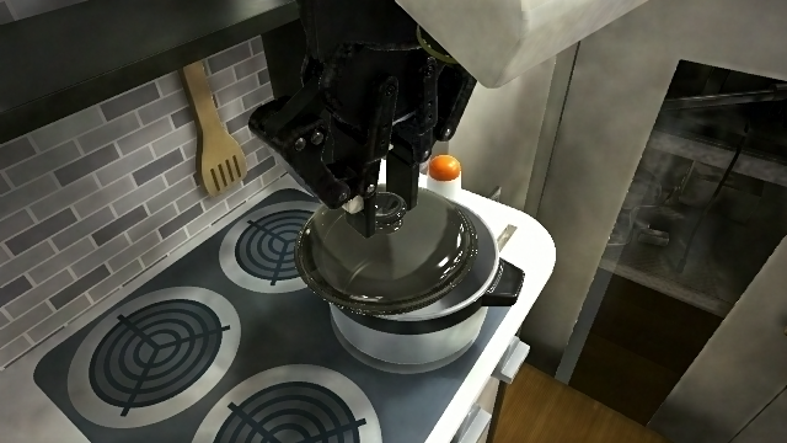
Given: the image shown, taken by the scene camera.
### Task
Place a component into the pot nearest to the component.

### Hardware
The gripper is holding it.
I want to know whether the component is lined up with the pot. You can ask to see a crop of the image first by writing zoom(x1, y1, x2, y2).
zoom(200, 103, 540, 443)
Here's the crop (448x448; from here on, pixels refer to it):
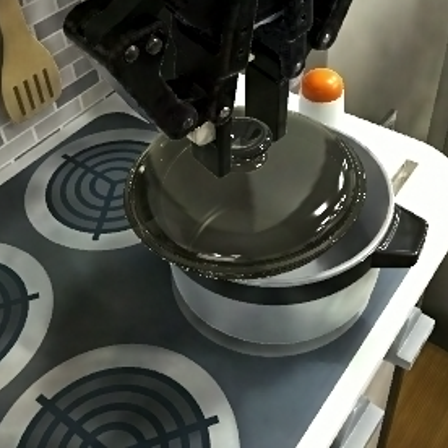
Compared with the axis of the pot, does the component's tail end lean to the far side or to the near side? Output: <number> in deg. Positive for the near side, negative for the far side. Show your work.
Lower end at [245, 194]
30 mm back along its center line: [241, 148]
If it were straight, that would be at [243, 148]
The difference has a component of 1.0 px to the far side
At about 1.37 px/mm, that's 1.0 / 1.37 = 0.7 mm
Its tail end leans asin(0.7 / 30) = 1° that way, so its lower end points to the near side
Final answer: -1
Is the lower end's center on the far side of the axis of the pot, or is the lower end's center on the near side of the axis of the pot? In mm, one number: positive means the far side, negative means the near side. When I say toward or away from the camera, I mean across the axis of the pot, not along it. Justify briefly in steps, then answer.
Lower end at [245, 194], pot at [274, 188]
Gap along the axis ≈ 7.7 mm
Pushed straight in, it lands at [246, 204]
Its miss has a component of 16.0 px to the near side
Scale that way ≈ 1.36 px/mm
Offset = 16.0 / 1.36 = 11.8 mm
Final answer: -11.8
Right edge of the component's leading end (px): [354, 188]
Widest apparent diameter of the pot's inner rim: 227 px
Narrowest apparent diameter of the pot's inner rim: 159 px
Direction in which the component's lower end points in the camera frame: [0.06, 0.77, 0.64]
